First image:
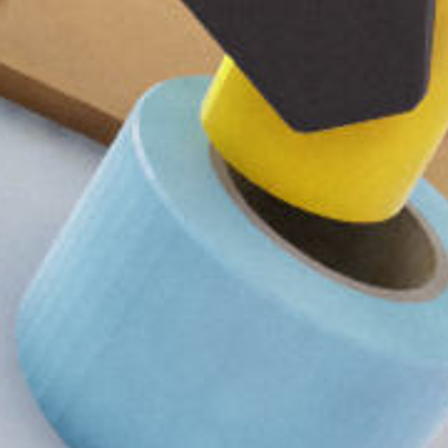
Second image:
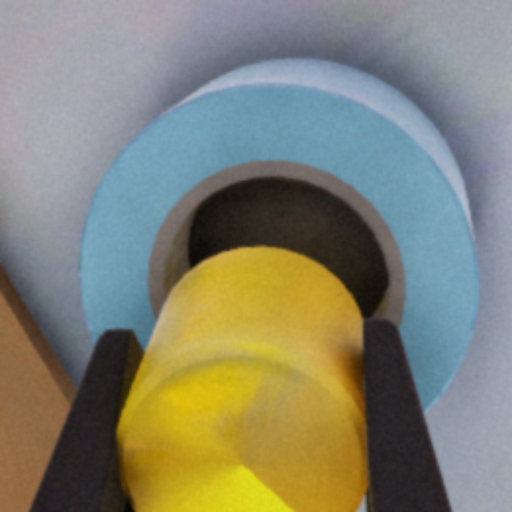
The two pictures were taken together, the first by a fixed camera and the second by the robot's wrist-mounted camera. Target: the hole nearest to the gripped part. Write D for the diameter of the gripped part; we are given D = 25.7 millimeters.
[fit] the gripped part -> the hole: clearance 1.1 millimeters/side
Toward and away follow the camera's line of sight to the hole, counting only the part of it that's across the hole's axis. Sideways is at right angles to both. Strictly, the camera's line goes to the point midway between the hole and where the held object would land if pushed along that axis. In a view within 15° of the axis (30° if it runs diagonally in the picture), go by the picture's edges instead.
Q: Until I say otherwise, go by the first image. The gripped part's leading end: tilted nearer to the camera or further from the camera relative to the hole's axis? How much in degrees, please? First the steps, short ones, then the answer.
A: If it were straight, the gripped part would be seen about 67° from end-on
It's seen about 64° from end-on
Its tail end leans 67 - 64 = 3° nearer to the camera, so its leading end points further from the camera
=> 3 deg further
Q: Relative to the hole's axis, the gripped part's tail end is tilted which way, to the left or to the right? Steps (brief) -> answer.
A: Leading end at [305, 151]
10 mm back along its center line: [343, 80]
If it were straight, that would be at [350, 82]
The difference has a component of 7.2 px to the left
At about 8.91 px/mm, that's 7.2 / 8.91 = 0.8 mm
Its tail end leans asin(0.8 / 10) = 5° that way, so its leading end points to the right
=> Left
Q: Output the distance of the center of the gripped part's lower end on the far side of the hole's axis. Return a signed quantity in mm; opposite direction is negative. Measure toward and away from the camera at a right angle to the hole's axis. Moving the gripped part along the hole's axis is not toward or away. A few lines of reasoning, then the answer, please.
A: The first image: leading end at [305, 151], hole at [333, 205]
The second image: leading end at [261, 346], hole at [275, 289]
Let g be the gap along the axis, d the offset away from the first image's camera, and s the offset to the right in the first image
s ≈ -6.2 mm
In the first image it looks 3.4 mm out along the axis: 0.91 g + 0.42 d + 0.01 s = 3.4
In the second image it looks 1.1 mm across the axis (right is positive): -0.84 d - 0.54 s = 1.1
Solving: g = 2.6 mm, d = 2.7 mm
=> 2.7
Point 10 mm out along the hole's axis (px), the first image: [379, 137]
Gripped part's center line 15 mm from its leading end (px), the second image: [252, 401]
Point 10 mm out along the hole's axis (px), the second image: [265, 314]
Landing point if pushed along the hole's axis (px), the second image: [264, 339]
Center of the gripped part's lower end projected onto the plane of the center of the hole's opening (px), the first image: [294, 168]
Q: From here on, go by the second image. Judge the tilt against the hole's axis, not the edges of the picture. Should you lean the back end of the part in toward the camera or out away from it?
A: toward
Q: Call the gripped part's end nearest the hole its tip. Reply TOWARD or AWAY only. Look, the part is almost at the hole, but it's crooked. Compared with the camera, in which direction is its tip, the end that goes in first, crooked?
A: TOWARD
